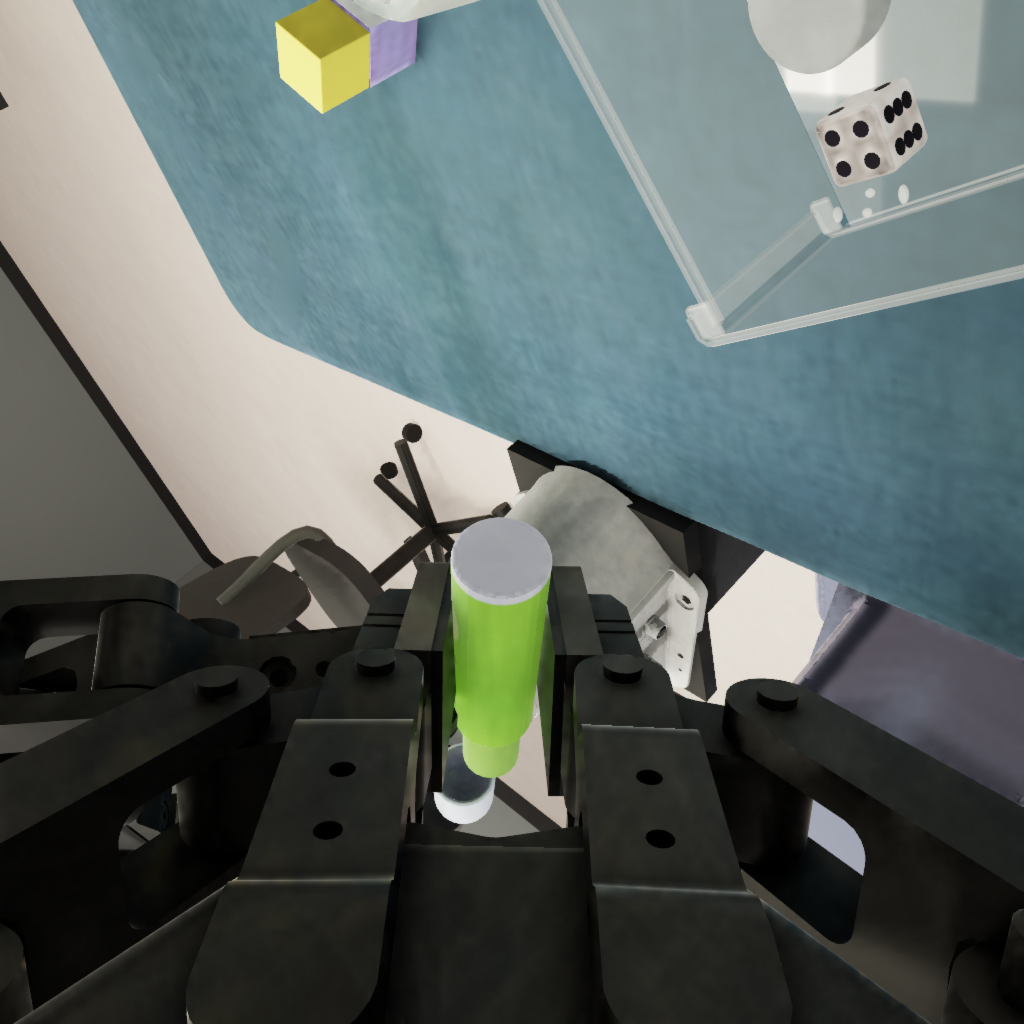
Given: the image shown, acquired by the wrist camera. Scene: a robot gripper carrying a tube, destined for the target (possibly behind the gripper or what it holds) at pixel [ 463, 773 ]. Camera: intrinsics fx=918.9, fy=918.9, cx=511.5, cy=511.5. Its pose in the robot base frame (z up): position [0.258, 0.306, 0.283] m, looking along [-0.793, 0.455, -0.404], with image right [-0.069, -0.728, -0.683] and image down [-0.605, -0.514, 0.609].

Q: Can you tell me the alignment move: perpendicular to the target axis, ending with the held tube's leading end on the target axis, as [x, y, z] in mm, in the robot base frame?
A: [1.1, 6.5, 0.9]
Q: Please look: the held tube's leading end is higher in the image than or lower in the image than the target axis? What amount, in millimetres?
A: Lower, 3.8 mm
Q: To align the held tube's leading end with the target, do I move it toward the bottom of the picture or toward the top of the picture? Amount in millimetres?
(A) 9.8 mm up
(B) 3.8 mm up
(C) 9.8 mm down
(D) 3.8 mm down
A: B
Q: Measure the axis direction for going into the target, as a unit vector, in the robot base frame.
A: [-0.99, 0.16, -0.01]
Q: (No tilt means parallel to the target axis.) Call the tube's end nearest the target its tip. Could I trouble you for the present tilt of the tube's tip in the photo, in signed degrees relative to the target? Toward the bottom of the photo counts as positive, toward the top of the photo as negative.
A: +8°
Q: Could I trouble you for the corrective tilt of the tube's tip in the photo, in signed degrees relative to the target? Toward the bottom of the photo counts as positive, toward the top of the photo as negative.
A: -8°
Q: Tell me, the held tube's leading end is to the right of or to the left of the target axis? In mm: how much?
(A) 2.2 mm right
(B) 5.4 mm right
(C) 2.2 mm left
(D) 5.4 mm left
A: B
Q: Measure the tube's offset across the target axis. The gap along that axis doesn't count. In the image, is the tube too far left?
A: No
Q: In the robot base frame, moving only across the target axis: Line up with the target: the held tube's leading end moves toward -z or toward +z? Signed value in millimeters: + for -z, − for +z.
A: -0.9
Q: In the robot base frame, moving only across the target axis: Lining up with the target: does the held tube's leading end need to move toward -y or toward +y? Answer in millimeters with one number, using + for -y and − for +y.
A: -6.5
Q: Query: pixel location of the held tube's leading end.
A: (490, 751)
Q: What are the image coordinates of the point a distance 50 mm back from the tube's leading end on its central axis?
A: (498, 615)
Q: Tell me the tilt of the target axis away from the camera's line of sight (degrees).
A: 15°
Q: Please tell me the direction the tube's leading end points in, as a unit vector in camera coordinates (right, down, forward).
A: [-0.04, 0.63, 0.78]
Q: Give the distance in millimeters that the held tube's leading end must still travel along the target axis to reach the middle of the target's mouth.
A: Can't tell exactly from nearly end-on: roughly 16 to 39 mm. A look from the side would settle it.
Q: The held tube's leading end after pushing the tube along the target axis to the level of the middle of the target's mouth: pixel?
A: (487, 790)
